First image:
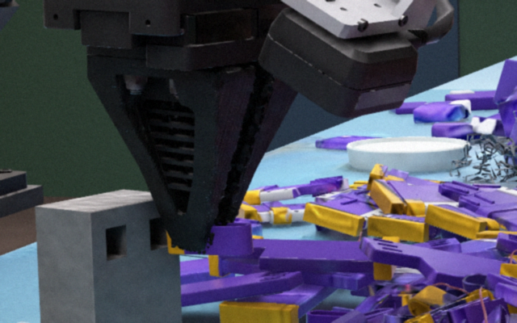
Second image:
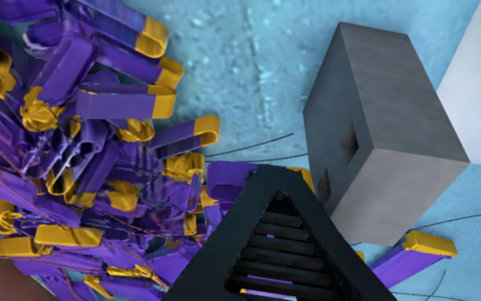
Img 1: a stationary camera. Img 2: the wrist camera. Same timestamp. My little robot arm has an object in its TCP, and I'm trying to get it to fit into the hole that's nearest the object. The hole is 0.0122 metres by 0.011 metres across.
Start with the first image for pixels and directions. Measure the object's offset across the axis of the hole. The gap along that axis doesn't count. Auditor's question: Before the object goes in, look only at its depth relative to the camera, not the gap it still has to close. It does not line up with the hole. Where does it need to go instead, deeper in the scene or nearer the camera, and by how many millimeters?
Nearer the camera, 2.7 mm
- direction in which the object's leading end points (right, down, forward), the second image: [0.98, 0.09, 0.17]
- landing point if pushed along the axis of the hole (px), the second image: (321, 189)
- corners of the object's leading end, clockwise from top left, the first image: (162, 225), (174, 222), (177, 250), (165, 253)
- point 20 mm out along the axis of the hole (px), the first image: (198, 237)
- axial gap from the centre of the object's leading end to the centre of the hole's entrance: 3.4 mm
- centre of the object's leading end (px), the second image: (312, 187)
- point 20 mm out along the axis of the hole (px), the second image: (271, 182)
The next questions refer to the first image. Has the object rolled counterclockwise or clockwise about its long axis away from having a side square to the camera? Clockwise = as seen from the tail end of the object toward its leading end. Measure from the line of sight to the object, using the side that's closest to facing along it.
counterclockwise
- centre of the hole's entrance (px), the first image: (159, 233)
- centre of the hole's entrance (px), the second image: (323, 189)
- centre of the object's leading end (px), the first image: (170, 237)
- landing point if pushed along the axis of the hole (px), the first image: (163, 236)
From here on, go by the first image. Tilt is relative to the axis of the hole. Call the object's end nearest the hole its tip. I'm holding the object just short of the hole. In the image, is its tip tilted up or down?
Down
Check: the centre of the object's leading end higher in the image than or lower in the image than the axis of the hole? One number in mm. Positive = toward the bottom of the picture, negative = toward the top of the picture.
1.3
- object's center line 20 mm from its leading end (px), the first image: (208, 238)
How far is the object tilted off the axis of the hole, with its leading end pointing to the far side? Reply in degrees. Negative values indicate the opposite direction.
1
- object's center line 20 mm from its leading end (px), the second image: (261, 183)
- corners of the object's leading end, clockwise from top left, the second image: (313, 170), (318, 194), (312, 205), (307, 182)
